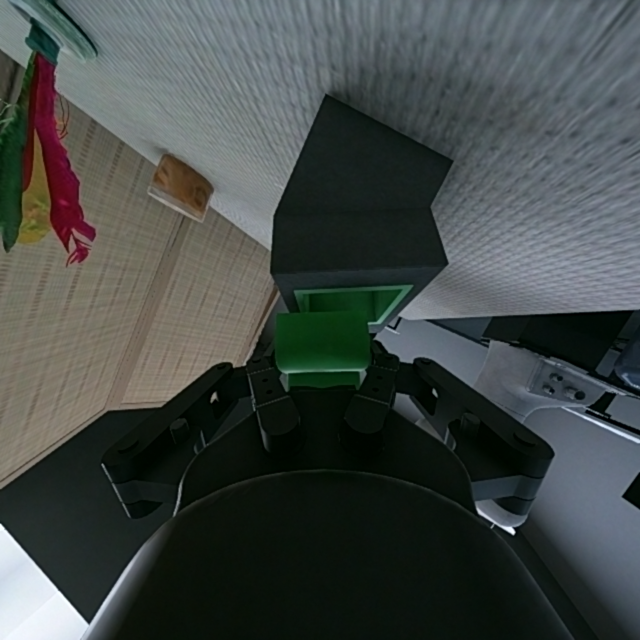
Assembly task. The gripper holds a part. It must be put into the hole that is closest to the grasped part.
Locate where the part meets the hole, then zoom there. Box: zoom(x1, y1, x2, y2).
zoom(190, 200, 460, 470)
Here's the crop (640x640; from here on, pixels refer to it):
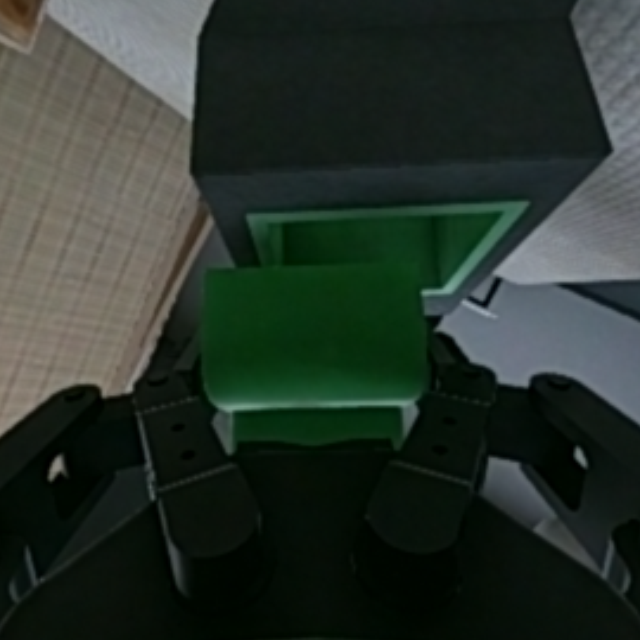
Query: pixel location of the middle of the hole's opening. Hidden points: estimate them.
(371, 263)
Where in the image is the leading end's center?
(312, 299)
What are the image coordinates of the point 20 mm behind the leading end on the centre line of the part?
(314, 355)
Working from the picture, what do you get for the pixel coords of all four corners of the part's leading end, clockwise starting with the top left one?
(202, 268), (419, 261), (389, 320), (240, 325)
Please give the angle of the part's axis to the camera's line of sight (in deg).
71°
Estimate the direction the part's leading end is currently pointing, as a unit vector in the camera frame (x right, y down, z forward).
[-0.02, -0.94, 0.35]
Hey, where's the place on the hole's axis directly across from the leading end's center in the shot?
(373, 285)
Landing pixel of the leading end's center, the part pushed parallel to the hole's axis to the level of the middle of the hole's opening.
(311, 278)
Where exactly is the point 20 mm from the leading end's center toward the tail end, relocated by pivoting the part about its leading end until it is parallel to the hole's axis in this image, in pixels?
(315, 355)
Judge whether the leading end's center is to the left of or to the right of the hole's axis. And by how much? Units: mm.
Left, 21.2 mm
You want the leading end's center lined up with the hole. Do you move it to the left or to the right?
Right
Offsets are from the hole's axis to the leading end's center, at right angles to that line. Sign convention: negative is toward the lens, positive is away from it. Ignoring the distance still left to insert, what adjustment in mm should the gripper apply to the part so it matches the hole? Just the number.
-10.4
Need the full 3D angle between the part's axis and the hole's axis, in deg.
1°
